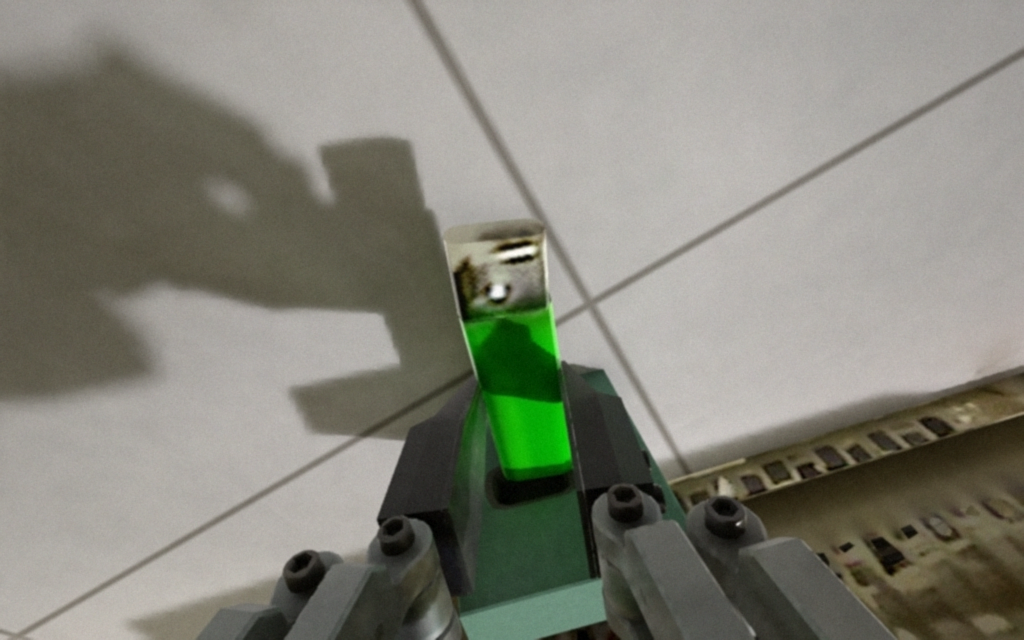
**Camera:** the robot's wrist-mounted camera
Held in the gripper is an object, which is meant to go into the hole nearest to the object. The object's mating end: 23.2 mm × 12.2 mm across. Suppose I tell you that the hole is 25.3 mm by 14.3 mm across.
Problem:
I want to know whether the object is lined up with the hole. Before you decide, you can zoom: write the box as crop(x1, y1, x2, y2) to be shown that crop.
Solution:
crop(350, 250, 670, 570)
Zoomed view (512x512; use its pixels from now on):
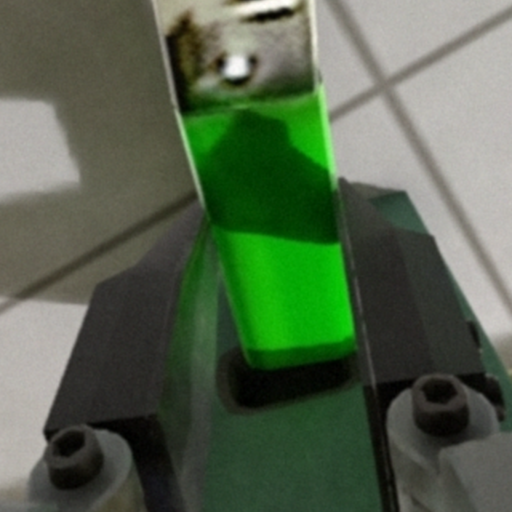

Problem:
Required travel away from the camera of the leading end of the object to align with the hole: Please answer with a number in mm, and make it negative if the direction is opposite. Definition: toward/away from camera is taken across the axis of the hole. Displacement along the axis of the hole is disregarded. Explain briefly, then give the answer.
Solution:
Leading end at (300, 339), hole at (289, 367)
Gap along the axis ≈ 3.8 mm
Pushed straight in, it lands at (302, 351)
Its miss has a component of 13.3 px away from the camera
Scale that way ≈ 4.1 px/mm
Offset = 13.3 / 4.1 = 3.2 mm
=> -3.2

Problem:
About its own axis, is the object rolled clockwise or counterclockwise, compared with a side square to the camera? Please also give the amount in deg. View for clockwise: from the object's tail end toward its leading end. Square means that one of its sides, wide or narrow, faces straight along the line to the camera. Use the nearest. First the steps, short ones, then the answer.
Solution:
Across its leading end, its midline runs from (244, 348) to (357, 330)
Square to the camera, that would run from (244, 350) to (356, 328)
So it's rolled about 3° clockwise
=> Clockwise, 3°

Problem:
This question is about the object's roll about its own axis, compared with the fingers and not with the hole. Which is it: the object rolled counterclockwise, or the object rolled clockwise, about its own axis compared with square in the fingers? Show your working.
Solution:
Across its leading end, its midline runs from (244, 348) to (357, 330)
Square in the fingers, that would run from (244, 346) to (357, 332)
So it's rolled about 3° counterclockwise
=> Counterclockwise

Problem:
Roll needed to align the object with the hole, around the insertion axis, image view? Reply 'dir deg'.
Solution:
ccw 7

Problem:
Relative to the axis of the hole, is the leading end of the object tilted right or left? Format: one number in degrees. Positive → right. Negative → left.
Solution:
1
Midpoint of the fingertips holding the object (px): (273, 200)
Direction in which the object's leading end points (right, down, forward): [0.16, 0.82, 0.54]
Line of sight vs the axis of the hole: 38°
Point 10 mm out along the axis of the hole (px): (283, 334)
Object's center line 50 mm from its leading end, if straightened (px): (265, 139)
